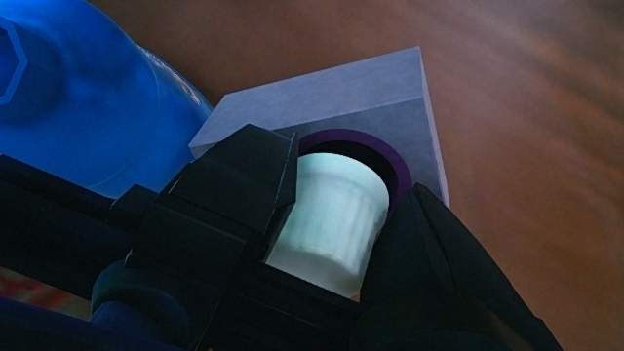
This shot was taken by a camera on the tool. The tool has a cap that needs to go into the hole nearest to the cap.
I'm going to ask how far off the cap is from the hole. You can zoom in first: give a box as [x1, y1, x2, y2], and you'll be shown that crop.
[170, 20, 460, 310]
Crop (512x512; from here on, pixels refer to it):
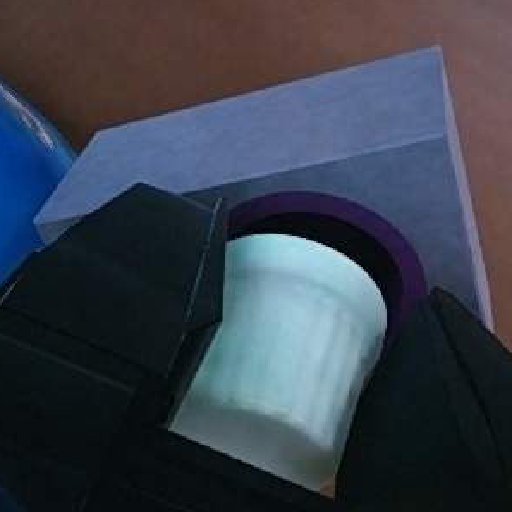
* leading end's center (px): (290, 301)
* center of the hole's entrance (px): (305, 295)
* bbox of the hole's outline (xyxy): [211, 211, 404, 367]
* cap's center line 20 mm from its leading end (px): (255, 427)
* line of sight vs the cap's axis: 50°
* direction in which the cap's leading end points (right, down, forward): [0.24, -0.72, 0.66]
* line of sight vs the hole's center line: 38°
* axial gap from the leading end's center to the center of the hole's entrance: 5 mm
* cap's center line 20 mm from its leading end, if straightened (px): (268, 409)
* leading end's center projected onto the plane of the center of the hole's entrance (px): (295, 277)

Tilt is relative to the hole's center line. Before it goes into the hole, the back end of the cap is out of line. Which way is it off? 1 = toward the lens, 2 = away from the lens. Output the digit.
2

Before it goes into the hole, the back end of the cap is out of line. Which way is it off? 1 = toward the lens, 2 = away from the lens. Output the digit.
2

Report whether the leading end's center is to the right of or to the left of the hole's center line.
left

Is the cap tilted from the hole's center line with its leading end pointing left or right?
right

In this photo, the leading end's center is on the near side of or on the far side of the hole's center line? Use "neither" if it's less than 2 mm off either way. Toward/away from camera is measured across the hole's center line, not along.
near side

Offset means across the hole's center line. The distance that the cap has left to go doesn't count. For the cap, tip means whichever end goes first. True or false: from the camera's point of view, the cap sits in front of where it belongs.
True
